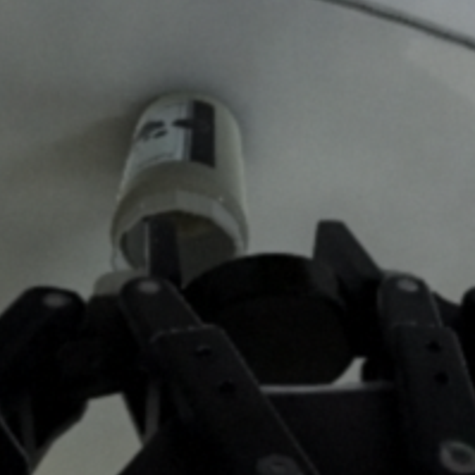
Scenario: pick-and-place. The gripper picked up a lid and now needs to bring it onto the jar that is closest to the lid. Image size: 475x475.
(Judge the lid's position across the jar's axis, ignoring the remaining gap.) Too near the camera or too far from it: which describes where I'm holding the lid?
Too near the camera.
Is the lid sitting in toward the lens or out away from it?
in
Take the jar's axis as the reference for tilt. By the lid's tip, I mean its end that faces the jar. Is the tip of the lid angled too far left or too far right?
Too far left
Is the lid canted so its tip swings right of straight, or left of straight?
Left
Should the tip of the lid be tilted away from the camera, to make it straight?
Yes
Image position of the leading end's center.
(260, 320)
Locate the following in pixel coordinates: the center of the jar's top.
(177, 263)
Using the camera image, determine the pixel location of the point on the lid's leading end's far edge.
(253, 374)
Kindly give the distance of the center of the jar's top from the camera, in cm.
18.1 cm
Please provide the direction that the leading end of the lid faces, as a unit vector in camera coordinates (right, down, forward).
[0.01, -0.63, 0.78]
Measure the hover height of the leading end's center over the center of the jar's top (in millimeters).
32 mm
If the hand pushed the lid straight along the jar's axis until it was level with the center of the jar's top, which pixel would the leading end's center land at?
(254, 246)
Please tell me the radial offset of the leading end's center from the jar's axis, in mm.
23 mm
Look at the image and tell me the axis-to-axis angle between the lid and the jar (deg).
10 degrees
